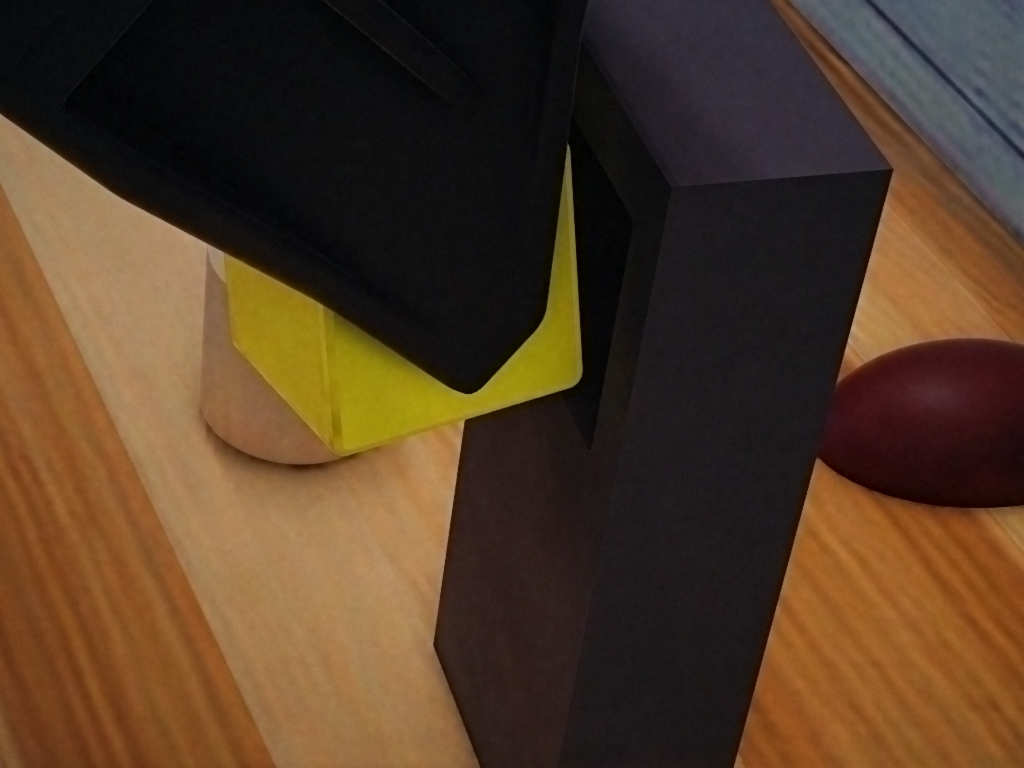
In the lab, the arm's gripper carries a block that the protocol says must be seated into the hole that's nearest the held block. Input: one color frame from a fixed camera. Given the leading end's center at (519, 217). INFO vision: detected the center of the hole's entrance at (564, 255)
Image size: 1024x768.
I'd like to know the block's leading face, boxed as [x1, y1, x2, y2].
[455, 54, 586, 387]
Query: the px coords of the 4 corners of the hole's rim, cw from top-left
(539, 58), (633, 221), (590, 454), (506, 284)
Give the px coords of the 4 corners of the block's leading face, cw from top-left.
(455, 54), (582, 139), (586, 387), (465, 285)
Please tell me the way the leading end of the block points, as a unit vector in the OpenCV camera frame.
[0.89, -0.24, 0.39]
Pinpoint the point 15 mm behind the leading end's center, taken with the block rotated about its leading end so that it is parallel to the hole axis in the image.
(386, 228)
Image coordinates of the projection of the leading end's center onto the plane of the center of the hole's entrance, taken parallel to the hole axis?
(555, 214)
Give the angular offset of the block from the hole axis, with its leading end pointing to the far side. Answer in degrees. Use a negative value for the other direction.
6
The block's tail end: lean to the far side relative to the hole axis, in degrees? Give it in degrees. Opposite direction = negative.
-6
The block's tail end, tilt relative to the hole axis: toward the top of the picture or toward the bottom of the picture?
Down
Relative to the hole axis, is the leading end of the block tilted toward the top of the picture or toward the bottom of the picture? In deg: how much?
8 deg up
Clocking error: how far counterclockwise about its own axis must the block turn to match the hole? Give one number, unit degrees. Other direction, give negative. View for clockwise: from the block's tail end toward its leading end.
-13
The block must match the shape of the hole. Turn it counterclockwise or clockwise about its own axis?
Clockwise
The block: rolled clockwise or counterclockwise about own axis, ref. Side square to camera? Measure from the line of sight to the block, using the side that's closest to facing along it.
Clockwise
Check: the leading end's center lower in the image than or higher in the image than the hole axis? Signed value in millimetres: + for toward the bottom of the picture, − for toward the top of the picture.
-5
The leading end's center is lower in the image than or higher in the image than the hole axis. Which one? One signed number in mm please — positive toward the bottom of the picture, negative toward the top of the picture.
-5
